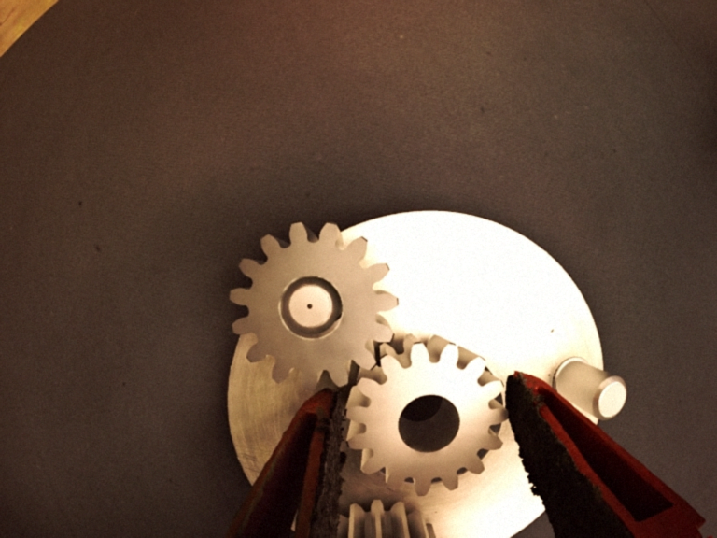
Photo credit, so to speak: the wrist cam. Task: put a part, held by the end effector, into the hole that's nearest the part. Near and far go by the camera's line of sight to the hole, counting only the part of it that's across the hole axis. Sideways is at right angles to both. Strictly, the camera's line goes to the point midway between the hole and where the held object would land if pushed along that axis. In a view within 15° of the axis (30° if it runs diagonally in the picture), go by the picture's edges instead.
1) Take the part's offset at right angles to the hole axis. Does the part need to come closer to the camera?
No.

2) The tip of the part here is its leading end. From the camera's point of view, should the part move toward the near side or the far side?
Toward the far side.

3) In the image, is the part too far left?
Yes

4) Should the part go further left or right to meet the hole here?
right

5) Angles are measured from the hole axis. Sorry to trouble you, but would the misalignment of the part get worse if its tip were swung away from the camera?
Yes

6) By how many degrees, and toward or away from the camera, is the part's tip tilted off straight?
5 degrees, away from the camera.

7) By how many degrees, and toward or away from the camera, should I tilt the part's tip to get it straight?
5 degrees, toward the camera.
